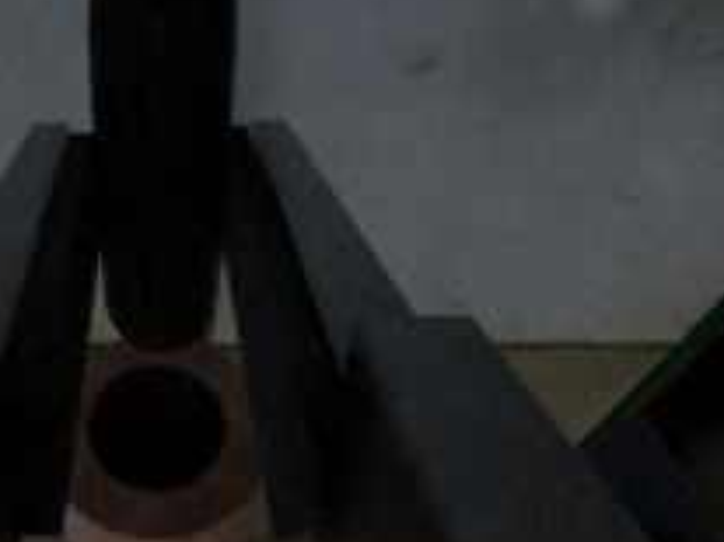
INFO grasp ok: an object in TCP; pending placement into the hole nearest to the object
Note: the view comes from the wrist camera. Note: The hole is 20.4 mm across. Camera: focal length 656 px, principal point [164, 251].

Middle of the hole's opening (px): [157, 424]
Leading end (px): [160, 320]
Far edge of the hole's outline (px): [157, 368]
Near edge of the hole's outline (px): [156, 487]
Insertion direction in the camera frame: [-0.01, 0.68, 0.73]
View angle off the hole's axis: 28.4°
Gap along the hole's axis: 18.5 mm
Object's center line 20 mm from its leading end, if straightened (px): [161, 223]
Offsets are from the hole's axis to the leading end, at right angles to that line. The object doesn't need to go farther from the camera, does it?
No, it doesn't.
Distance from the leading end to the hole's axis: 6.7 mm
